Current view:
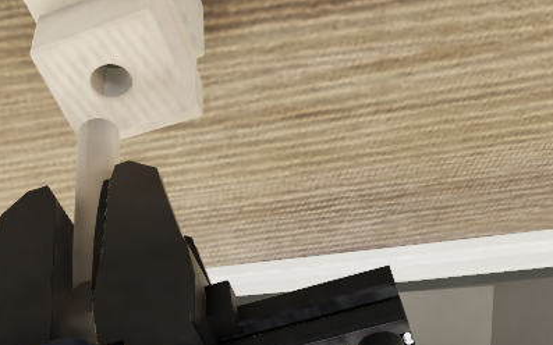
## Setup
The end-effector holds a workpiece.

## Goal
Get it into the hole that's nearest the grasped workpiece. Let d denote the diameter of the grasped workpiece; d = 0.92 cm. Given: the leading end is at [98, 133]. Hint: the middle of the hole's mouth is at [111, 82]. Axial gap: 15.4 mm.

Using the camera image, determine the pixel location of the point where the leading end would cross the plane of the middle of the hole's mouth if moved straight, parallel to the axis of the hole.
[103, 93]
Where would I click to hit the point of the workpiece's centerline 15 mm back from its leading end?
[97, 178]
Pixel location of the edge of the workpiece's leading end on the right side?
[119, 135]
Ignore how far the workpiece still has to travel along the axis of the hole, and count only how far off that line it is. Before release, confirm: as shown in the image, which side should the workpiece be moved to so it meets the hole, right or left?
Right
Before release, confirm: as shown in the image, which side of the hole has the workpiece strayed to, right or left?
Left
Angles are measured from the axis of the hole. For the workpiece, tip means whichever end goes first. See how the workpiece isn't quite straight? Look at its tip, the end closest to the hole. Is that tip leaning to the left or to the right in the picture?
Left
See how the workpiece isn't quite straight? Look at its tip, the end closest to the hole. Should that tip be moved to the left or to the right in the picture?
Right
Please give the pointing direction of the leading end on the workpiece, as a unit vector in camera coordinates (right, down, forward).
[0.00, -0.64, 0.77]
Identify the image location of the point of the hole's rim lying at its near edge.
[113, 65]
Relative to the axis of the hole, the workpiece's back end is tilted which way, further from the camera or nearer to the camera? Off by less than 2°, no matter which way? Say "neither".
neither
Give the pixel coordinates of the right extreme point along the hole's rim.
[131, 85]
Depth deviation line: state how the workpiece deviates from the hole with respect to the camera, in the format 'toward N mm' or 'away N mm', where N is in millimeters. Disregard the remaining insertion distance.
away 3 mm
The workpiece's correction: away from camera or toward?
Toward the camera.
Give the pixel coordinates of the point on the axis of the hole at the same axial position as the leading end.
[106, 123]
